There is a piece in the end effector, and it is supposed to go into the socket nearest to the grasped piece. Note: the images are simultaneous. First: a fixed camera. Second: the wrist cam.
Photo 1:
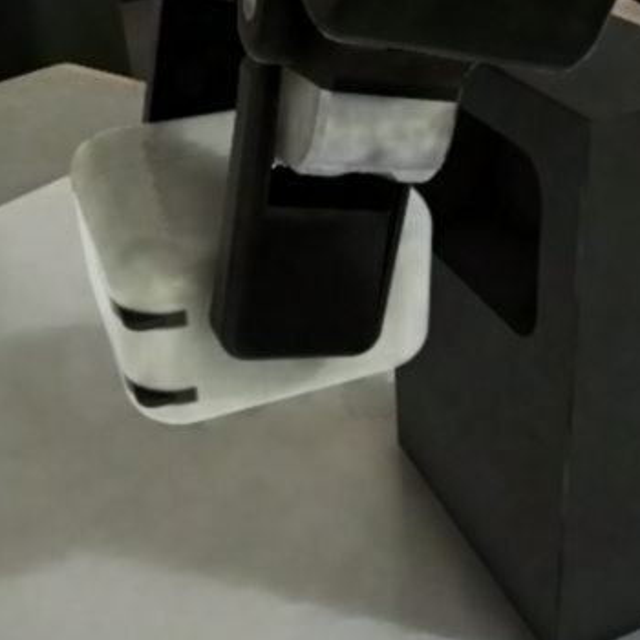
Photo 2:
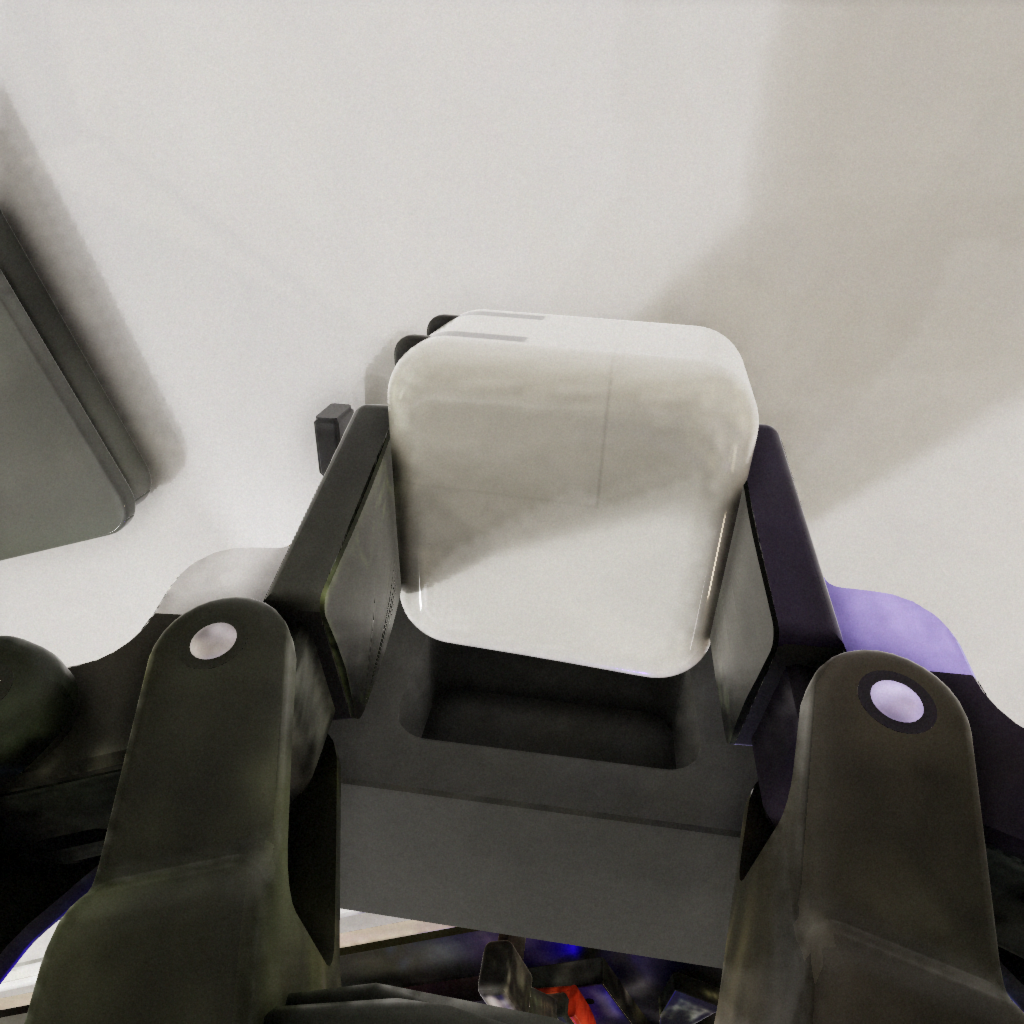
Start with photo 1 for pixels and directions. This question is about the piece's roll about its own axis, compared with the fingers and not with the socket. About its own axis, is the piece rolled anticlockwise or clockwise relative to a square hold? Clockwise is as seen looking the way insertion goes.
clockwise
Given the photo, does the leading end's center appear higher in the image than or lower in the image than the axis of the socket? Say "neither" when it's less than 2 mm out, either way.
neither
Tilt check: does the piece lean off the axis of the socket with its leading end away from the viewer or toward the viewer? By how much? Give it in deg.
0°
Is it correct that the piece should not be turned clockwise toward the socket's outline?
Yes
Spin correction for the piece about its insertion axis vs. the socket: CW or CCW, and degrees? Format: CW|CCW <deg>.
CCW 5
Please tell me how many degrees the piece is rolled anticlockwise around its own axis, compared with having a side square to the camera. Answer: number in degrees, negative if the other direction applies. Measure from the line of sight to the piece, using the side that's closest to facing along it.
-33
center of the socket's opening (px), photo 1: x=463, y=199
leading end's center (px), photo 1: x=385, y=217
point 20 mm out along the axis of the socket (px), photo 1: x=350, y=225
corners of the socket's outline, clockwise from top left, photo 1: x=401, y=67, x=542, y=162, x=535, y=352, x=406, y=226
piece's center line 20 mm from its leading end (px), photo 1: x=265, y=243
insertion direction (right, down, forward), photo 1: [0.91, -0.23, 0.34]
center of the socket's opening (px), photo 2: x=551, y=681
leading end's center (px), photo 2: x=557, y=615
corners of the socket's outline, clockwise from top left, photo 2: x=435, y=612, x=685, y=639, x=705, y=774, x=387, y=733
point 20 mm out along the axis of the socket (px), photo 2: x=558, y=584
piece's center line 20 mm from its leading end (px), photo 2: x=565, y=505
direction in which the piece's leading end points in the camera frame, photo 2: [-0.03, 0.88, 0.48]
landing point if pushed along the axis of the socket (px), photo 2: x=552, y=681
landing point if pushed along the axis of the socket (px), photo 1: x=463, y=200
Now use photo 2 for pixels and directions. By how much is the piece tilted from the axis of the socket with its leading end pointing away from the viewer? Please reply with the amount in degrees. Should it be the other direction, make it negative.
1
